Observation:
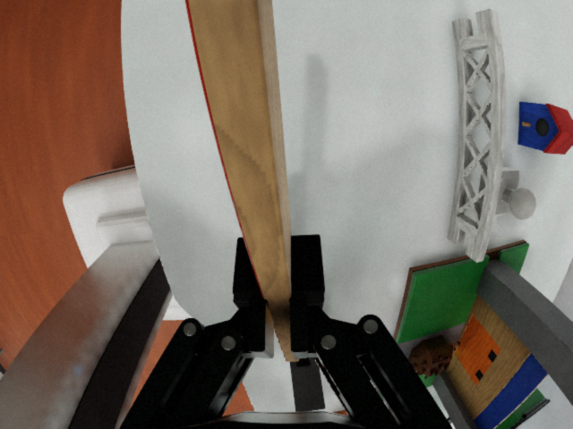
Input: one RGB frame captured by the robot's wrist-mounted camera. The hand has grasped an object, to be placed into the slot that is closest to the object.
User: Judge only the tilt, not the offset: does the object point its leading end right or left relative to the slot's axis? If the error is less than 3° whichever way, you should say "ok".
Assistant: ok
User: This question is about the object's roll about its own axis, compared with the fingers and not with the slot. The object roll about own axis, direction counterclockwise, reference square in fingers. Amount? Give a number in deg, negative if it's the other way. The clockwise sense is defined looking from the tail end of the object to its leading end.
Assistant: -1
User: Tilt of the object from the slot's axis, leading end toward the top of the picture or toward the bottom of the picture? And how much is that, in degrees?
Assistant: down, 3°
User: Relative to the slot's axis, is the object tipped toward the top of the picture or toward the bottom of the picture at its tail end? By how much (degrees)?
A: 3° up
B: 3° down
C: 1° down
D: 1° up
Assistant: A
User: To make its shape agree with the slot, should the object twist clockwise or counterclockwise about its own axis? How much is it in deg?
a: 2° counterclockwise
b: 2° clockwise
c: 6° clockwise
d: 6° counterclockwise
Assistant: d
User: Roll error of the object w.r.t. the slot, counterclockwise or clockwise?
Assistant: clockwise
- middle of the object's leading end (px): (292, 340)
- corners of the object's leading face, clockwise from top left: (286, 321), (298, 320), (299, 361), (285, 361)
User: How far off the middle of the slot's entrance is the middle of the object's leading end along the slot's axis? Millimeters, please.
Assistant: Hard to tell from nearly end-on: probably 19 to 37 mm. A look from the side would settle it.
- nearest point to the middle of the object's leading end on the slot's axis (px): (301, 338)
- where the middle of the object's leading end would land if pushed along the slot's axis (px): (293, 348)
